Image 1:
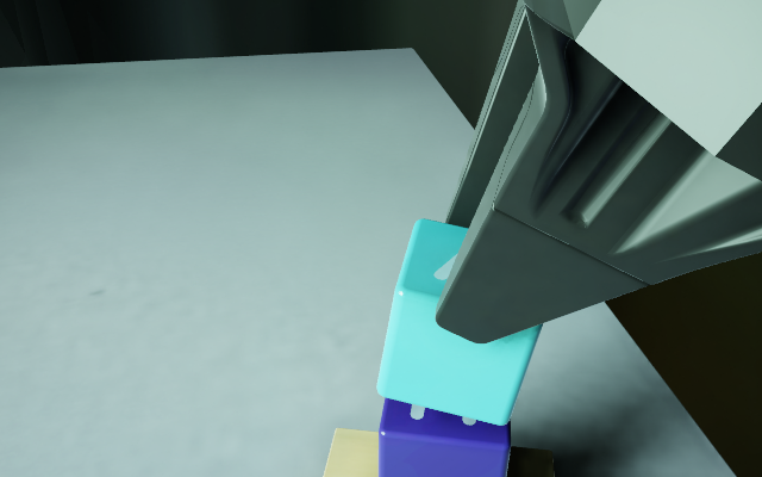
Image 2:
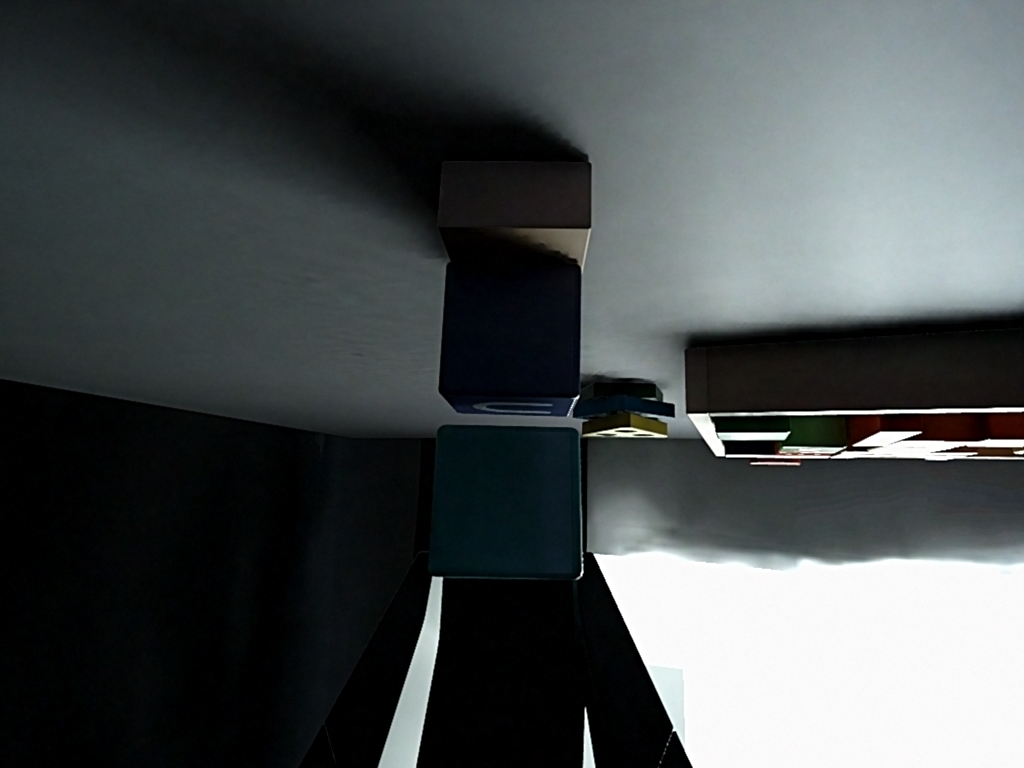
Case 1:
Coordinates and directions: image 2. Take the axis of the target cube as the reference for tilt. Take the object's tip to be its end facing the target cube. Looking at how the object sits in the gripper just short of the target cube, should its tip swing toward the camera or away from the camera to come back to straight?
Its tip should swing 8° toward the camera.
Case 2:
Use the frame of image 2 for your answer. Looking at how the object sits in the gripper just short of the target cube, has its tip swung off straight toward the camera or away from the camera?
Its tip has swung 8° away from the camera.
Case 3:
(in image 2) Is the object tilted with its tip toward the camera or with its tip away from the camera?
It's tilted 8° with its tip away from the camera.
